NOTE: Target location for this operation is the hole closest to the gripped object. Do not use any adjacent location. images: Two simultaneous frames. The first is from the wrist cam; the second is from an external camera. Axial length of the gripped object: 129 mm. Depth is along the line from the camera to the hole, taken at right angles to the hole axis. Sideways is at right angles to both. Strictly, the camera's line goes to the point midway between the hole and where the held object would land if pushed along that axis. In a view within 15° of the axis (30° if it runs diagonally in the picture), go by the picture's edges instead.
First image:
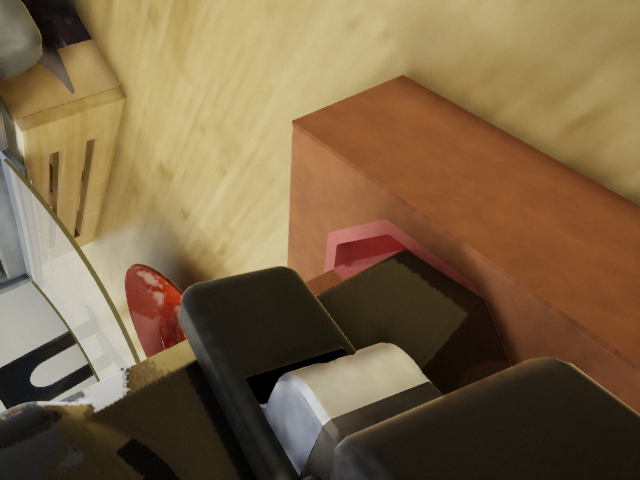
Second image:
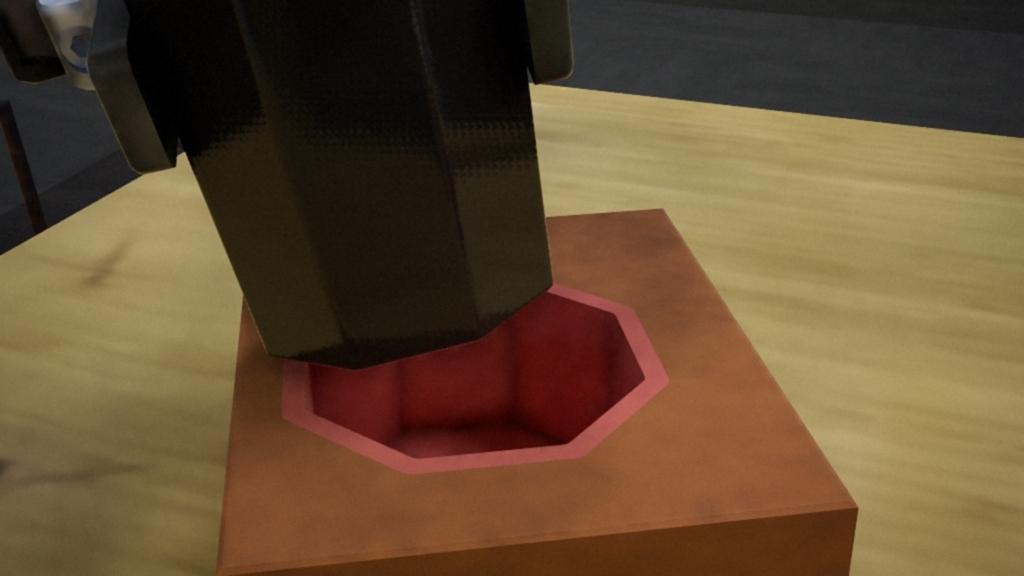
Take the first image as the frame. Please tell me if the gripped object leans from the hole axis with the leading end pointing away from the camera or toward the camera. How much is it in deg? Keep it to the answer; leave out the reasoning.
away, 11.7°
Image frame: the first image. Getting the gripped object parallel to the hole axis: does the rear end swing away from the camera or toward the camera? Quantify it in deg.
away, 11.7°
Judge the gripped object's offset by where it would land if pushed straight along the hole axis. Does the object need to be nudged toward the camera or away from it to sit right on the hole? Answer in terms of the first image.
Away from it
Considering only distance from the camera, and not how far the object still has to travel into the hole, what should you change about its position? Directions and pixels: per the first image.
Move it farther from the camera
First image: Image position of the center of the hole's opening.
x=404, y=334
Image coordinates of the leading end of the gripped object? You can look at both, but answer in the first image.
x=413, y=348
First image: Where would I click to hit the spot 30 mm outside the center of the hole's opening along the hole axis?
x=322, y=396
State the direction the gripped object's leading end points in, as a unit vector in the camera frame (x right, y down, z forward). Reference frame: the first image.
[0.65, -0.36, 0.67]
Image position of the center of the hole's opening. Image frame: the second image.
x=470, y=358
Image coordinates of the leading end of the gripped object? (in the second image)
x=409, y=302
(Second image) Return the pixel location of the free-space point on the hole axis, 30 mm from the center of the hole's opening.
x=465, y=203
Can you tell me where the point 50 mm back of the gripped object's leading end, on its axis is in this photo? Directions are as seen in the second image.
x=338, y=27
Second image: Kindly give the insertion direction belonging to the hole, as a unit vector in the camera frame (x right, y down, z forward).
[0.01, 0.89, 0.46]
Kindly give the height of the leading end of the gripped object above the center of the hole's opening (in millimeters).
8 mm
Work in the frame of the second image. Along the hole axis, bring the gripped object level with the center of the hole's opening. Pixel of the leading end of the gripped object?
x=411, y=341
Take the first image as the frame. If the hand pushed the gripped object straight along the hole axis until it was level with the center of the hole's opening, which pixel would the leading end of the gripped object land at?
x=434, y=331
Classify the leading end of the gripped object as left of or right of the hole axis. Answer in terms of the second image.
left
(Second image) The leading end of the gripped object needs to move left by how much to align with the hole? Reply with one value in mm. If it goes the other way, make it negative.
-10
